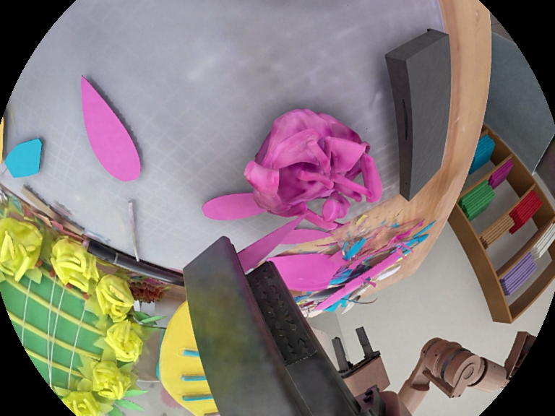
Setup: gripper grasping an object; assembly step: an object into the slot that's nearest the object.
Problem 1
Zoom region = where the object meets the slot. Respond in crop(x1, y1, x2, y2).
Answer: crop(230, 90, 480, 340)
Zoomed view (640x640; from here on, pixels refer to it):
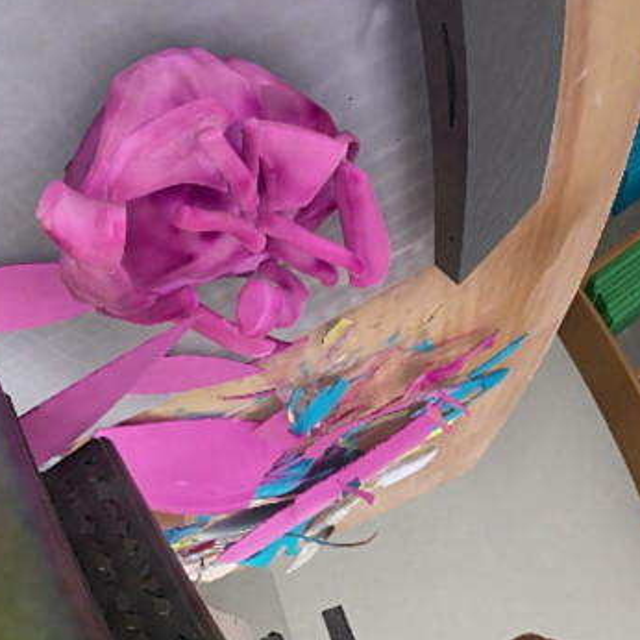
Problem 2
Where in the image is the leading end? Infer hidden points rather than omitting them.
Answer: (201, 311)
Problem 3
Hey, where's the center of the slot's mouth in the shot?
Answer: (451, 80)
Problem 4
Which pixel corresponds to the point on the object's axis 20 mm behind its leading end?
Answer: (105, 387)
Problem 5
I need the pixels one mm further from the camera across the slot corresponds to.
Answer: 2.9
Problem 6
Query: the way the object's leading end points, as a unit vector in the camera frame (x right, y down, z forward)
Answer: [0.77, -0.63, -0.14]
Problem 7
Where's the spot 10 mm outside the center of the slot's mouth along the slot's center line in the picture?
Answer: (421, 107)
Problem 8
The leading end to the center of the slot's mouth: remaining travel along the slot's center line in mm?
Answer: 65.2 mm
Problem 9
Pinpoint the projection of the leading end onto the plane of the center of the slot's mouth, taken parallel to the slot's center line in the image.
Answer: (464, 84)
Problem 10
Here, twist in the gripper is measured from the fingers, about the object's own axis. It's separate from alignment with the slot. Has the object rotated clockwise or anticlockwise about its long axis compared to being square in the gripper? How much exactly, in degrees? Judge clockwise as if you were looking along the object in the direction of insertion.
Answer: clockwise, 14°
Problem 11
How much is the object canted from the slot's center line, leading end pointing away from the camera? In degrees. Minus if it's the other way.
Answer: -1
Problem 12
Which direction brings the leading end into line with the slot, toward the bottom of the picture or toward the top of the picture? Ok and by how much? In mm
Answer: up, 2.3 mm
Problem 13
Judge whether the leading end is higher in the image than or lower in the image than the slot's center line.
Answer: lower
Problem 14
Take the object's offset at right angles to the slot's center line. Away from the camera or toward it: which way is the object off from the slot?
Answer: toward
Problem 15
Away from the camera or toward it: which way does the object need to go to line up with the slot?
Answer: away
